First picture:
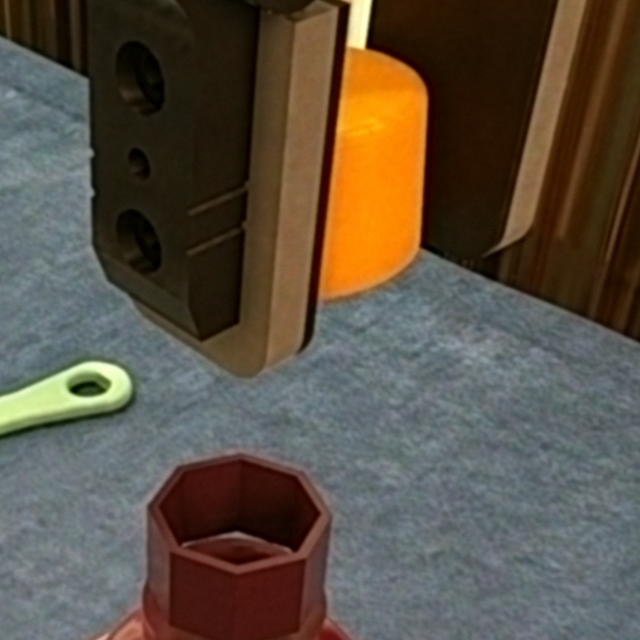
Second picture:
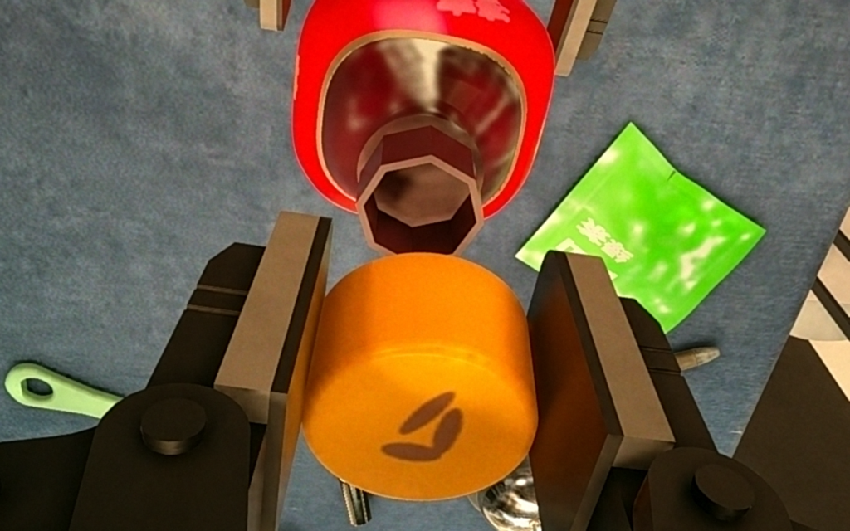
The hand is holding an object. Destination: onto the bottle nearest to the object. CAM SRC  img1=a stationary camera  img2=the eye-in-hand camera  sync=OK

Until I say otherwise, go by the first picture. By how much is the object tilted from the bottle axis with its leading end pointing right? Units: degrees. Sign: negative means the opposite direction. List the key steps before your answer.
Leading end at [283, 239]
10 mm back along its center line: [283, 155]
If it were straight, that would be at [289, 157]
The difference has a component of 5.8 px left
At about 9.23 px/mm, that's 5.8 / 9.23 = 0.6 mm
Its rear end leans asin(0.6 / 10) = 3° that way, so its leading end points right
Answer: +3
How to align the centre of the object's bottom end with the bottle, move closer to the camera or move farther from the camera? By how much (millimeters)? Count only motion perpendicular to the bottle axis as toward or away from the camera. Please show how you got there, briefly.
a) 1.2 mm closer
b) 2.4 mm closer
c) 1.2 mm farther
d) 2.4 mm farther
The first picture: leading end at [283, 239], bottle at [239, 509]
The second picture: leading end at [421, 335], bottle at [420, 214]
Let g be the gap along the axis, d the offset away from the first picture's camera, and s the offset to the right in the first picture
s ≈ 3.2 mm
In the first picture it looks 31.0 mm out along the axis: 0.76 g + 0.65 d - 0.01 s = 31.0
In the second picture it looks 0.2 mm across the axis (right is positive): -0.83 d - 0.56 s = 0.2
Solving: g = 42.9 mm, d = -2.4 mm
Answer: d
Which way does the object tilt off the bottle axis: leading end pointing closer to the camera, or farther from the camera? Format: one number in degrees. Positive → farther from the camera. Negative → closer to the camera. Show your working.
If it were straight, the object would be seen about 61° from end-on
It's seen about 64° from end-on
Its rear end leans 64 - 61 = 3° farther from the camera, so its leading end points closer to the camera
Answer: -3
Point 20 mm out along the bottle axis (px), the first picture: [246, 390]
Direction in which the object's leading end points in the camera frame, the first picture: [0.06, 0.80, 0.60]
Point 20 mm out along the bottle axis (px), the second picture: [420, 271]
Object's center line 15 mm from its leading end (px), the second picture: [419, 416]
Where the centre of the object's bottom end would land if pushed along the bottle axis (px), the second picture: [421, 195]
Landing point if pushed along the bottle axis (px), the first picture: [262, 523]
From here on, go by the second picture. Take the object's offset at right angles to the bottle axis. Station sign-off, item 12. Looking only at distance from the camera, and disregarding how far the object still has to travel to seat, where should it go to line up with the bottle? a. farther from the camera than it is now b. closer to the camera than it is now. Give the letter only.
a
